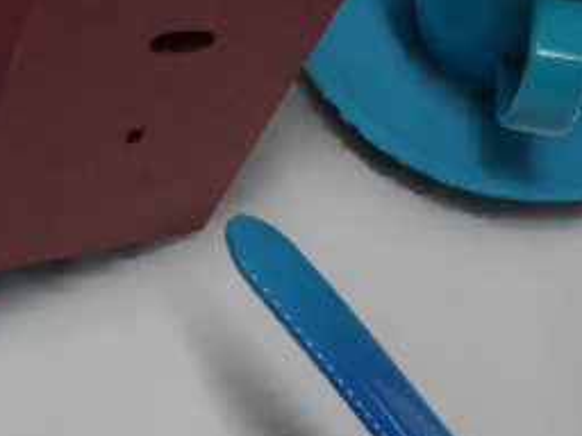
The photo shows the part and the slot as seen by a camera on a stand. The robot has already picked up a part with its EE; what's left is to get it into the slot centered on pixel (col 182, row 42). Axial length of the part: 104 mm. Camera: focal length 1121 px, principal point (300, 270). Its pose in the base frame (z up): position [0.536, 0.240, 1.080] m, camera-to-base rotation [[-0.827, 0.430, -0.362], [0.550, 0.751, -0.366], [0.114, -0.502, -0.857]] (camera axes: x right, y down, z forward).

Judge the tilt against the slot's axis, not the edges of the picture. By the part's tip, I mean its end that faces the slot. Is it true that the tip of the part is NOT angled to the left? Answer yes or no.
no
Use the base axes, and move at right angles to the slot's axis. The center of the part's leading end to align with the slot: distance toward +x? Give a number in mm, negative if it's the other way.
-9.0
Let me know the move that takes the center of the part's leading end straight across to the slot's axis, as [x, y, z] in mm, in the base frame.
[-9.0, 0.0, 3.0]
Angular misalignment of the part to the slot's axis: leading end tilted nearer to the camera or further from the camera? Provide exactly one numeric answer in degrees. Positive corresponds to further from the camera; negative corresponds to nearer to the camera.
-13
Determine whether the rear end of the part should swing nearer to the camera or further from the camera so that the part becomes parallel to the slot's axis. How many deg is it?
13° nearer
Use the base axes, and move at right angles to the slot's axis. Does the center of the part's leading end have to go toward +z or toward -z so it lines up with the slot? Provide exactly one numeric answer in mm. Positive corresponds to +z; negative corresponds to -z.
3.0
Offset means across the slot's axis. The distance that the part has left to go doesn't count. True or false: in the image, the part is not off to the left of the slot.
False
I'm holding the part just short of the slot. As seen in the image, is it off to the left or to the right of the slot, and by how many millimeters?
To the left, 9.4 mm
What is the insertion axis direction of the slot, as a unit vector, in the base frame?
[0.00, -1.00, 0.00]
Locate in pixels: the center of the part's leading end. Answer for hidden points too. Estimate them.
(234, 219)
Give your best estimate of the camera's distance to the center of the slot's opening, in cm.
17.6 cm
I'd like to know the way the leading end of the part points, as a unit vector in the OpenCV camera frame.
[-0.63, -0.76, 0.14]
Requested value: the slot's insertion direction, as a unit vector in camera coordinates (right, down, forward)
[-0.55, -0.75, 0.37]
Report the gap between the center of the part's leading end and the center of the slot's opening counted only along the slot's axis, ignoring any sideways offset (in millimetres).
29.7
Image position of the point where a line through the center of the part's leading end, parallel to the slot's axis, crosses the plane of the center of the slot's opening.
(131, 76)
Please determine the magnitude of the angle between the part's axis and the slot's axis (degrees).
14
